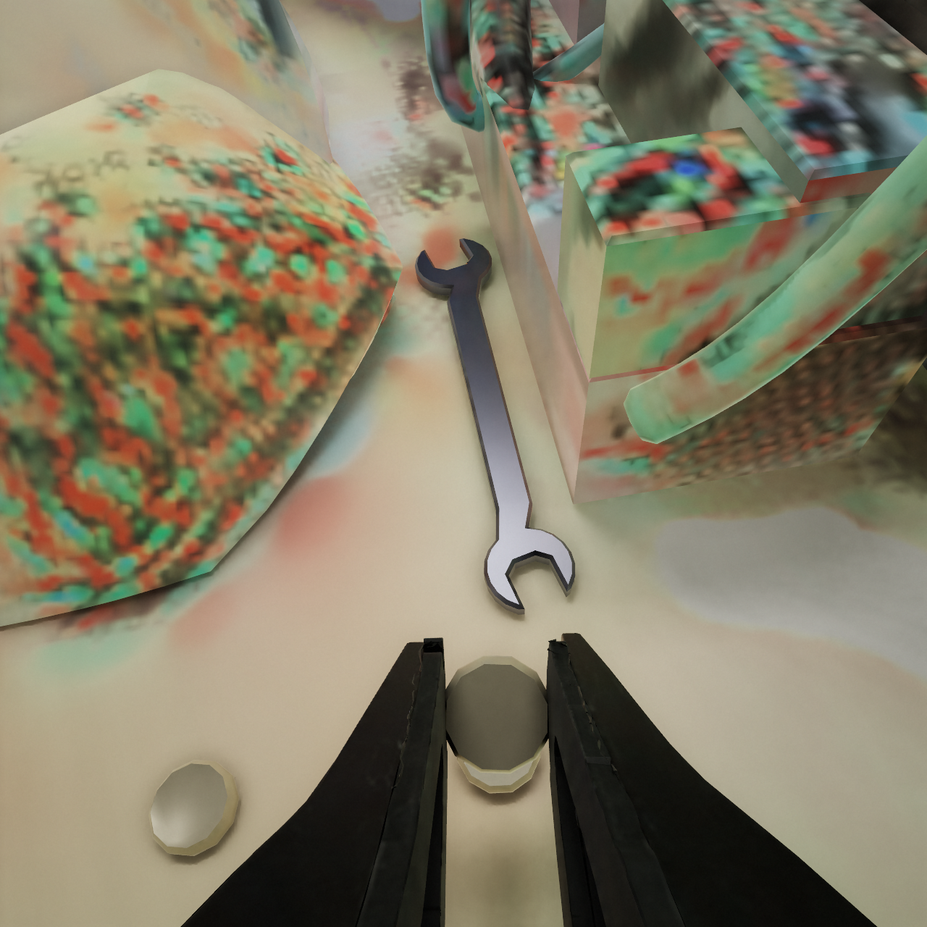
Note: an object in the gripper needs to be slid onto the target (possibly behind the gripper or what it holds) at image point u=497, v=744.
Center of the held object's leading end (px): (495, 709)
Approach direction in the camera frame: [0.07, 0.57, 0.82]
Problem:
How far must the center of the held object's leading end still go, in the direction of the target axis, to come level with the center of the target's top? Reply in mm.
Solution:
Unclear from nearly end-on: probably 24 to 39 mm. A side view would help.
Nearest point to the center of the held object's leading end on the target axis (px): (492, 695)
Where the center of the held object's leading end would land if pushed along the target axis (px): (500, 755)
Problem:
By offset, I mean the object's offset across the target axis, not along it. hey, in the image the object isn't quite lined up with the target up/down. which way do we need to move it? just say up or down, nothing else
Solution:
up
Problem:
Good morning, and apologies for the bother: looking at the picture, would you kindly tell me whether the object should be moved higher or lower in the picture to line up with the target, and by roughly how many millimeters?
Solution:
Higher, by 2 mm
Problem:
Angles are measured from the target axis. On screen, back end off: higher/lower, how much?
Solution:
Lower, 27.3°
